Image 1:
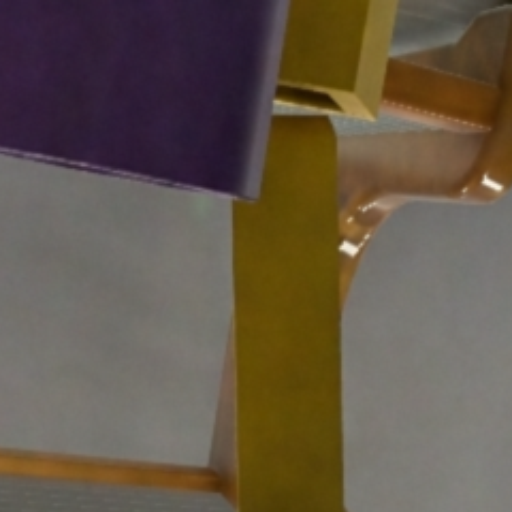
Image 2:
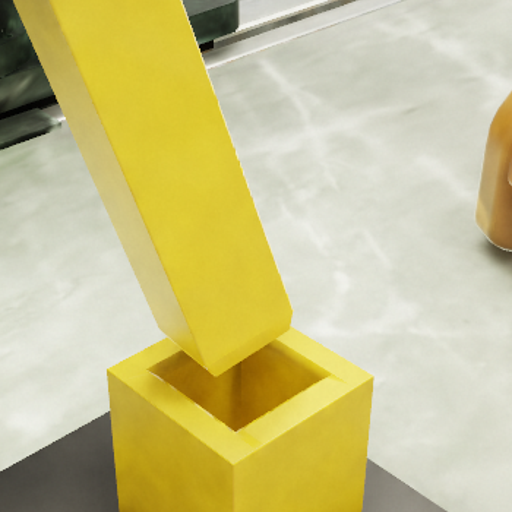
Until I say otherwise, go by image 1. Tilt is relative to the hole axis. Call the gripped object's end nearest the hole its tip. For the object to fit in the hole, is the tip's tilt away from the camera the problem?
Yes
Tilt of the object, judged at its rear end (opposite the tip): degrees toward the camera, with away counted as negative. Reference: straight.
14.9°
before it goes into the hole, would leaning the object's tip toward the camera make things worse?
no
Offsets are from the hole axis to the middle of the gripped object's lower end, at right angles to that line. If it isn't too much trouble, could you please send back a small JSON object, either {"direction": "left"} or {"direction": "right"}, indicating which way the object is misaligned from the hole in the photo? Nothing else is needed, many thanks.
{"direction": "right"}
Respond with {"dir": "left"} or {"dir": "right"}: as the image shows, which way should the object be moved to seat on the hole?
{"dir": "left"}
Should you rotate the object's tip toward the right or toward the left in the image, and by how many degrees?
Toward the right, 10.0°
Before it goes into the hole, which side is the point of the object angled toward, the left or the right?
It's angled toward the left.
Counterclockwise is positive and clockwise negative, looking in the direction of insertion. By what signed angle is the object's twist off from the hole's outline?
-11.1°
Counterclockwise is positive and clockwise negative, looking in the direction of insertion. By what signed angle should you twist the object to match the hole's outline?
+11.1°
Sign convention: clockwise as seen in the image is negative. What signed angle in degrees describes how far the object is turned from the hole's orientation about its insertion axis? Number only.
-11.1
